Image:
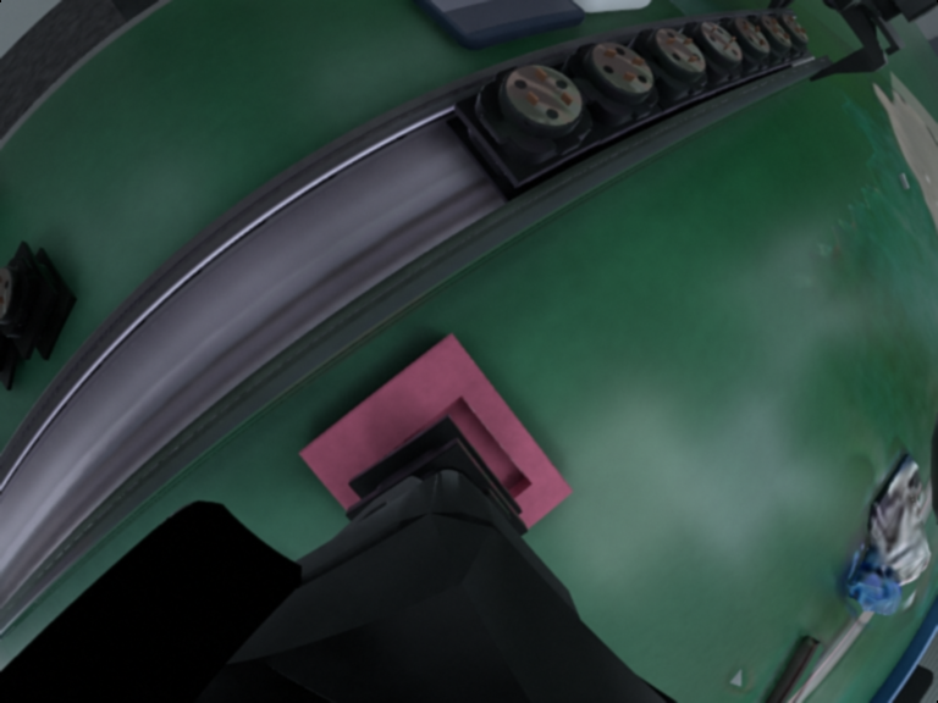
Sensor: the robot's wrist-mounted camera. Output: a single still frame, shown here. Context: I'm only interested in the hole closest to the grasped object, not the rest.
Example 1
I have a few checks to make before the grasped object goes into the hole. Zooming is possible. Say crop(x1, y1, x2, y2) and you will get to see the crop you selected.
crop(300, 310, 640, 650)
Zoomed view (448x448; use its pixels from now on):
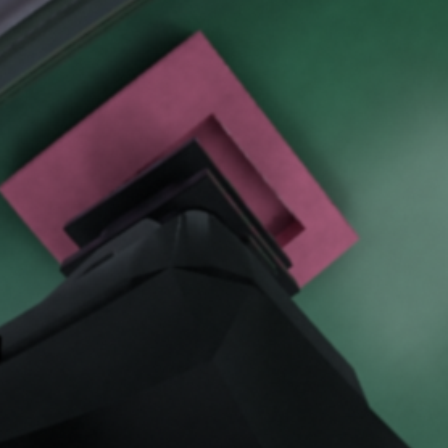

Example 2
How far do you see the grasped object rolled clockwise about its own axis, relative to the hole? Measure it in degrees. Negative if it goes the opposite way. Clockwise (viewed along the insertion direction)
+2.0

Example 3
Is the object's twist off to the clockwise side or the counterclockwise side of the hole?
clockwise

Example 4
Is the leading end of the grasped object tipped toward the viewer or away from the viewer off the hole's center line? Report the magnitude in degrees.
Toward, 9.4°

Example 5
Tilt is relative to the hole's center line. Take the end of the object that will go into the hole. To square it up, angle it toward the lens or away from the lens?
Away from the lens

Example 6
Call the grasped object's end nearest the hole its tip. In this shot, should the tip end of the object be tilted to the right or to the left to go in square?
It should be tilted to the left.

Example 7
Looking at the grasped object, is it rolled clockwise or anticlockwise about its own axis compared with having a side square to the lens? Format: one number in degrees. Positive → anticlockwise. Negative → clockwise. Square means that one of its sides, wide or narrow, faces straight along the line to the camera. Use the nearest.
+34.0

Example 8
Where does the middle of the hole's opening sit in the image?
(203, 218)

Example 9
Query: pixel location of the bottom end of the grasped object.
(179, 244)

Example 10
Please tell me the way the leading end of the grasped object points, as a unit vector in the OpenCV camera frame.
[-0.10, -0.15, 0.98]

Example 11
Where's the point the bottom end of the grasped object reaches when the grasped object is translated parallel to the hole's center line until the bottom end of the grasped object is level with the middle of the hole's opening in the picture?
(175, 225)

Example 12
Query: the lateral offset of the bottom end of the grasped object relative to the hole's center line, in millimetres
8.5 mm
